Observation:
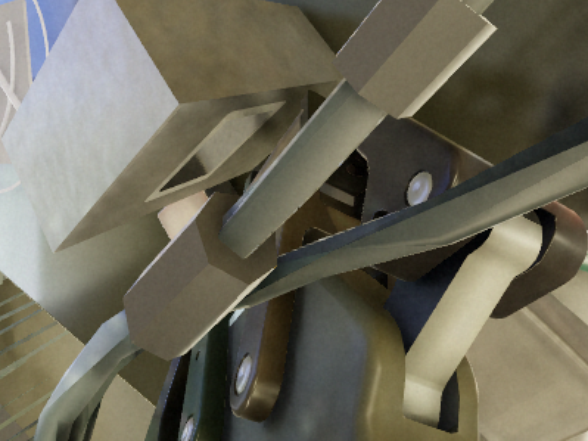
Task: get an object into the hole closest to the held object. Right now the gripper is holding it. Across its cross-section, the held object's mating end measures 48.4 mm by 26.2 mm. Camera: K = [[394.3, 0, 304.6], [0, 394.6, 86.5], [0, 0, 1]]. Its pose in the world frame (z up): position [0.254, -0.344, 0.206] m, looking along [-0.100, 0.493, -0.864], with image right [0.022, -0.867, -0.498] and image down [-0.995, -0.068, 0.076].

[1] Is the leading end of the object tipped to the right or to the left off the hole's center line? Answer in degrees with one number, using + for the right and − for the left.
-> -11
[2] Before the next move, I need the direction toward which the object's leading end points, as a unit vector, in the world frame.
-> [0.60, 0.80, 0.09]
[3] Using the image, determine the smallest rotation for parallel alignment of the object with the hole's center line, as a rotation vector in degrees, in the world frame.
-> [-3, 4, -11]
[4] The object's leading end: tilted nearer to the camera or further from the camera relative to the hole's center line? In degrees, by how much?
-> further, 3 degrees
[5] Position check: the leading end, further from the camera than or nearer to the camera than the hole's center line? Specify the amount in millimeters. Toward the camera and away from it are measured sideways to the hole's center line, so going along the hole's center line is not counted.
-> Hard to tell from this view: somewhere between 10.0 mm nearer and 0.0 mm. I'd look again from closer, or from another side.
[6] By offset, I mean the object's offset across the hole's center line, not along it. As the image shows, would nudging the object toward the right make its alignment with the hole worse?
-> Yes
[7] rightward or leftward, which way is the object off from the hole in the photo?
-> rightward
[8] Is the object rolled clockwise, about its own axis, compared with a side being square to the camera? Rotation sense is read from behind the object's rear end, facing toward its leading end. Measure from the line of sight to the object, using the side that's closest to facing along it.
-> no
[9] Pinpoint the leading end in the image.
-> (286,142)
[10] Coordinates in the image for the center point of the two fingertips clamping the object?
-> (297,144)
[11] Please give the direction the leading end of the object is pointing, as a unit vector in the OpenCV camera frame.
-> [-0.72, -0.64, 0.26]
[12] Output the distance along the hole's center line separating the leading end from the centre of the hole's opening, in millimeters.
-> 15.7 mm
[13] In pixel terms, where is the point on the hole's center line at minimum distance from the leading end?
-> (235,181)
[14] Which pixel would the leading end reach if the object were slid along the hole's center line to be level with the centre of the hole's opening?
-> (265,113)
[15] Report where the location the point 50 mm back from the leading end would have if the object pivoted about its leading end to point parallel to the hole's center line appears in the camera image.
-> (357,246)
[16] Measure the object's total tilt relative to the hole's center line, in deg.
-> 12 degrees
